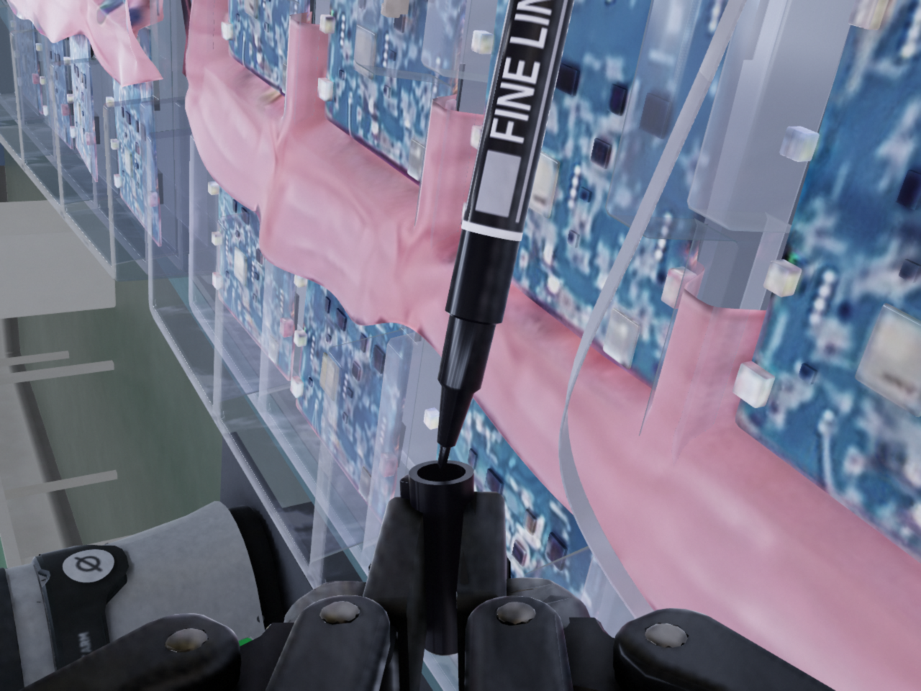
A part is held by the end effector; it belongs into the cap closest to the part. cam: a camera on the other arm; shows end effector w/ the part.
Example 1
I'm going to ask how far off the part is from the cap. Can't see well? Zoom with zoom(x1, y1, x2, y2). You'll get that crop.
zoom(340, 260, 580, 500)
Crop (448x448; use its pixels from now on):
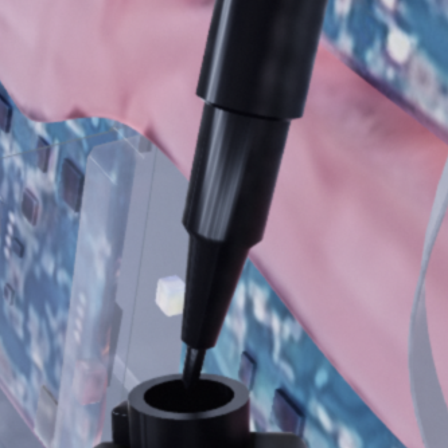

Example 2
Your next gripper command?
Tilt the part's rear end 13.4° left and 4.6° closer to the camera, pivoting on its leading end. Then slide it straight in.
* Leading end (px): [188, 388]
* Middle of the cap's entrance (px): [188, 396]
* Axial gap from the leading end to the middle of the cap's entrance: 0.5 mm
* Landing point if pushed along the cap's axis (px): [188, 394]
